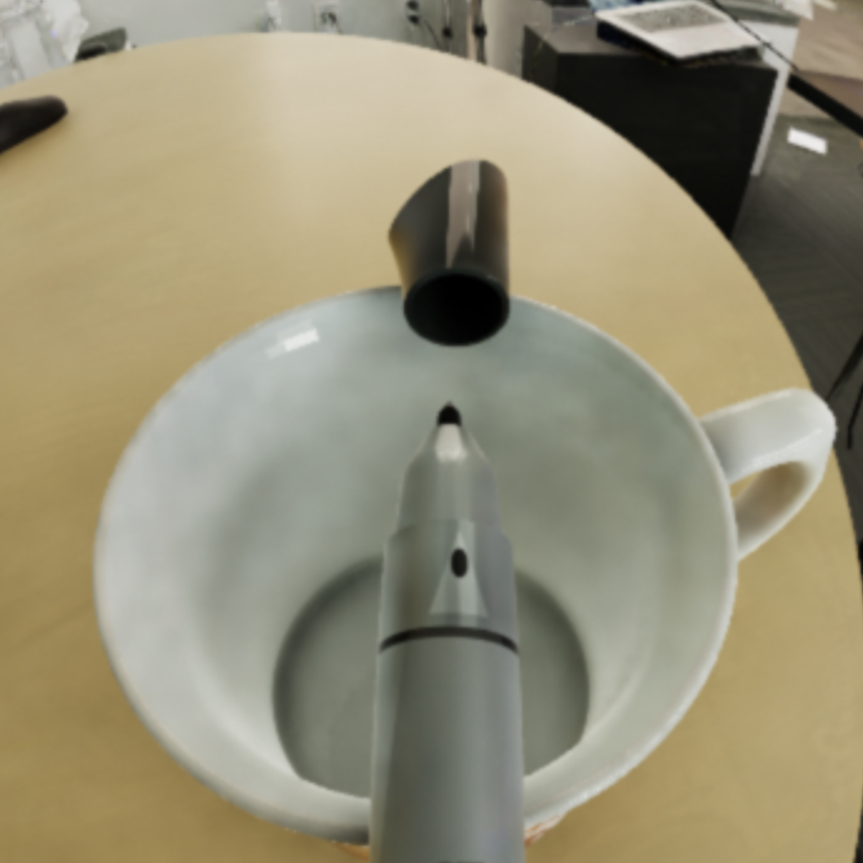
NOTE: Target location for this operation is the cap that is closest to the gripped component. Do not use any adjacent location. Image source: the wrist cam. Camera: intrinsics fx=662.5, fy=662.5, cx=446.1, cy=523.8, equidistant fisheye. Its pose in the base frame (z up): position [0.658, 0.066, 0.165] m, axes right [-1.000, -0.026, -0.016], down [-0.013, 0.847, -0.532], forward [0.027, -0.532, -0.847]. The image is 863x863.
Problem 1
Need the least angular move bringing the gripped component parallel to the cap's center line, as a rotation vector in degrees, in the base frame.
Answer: [-1, 0, -1]
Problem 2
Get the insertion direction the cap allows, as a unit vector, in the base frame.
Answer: [0.00, -1.00, 0.01]
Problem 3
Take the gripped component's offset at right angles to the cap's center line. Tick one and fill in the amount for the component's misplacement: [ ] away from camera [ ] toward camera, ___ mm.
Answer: Away from camera, 2.3 mm
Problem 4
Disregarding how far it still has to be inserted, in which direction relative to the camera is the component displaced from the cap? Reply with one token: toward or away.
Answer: away
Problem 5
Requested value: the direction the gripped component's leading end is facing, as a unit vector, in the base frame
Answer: [0.02, -1.00, 0.00]
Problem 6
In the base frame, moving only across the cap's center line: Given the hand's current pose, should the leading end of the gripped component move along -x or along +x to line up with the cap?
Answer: -x
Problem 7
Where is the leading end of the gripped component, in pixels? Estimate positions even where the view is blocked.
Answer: (449, 400)
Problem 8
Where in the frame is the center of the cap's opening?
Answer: (456, 309)
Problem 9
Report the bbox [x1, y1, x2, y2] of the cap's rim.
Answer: [410, 274, 503, 342]
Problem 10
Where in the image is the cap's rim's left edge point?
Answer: (410, 308)
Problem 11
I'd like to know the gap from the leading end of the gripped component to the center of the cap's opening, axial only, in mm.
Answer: 16.7 mm
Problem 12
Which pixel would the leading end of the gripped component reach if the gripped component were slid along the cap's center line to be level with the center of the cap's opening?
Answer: (451, 320)
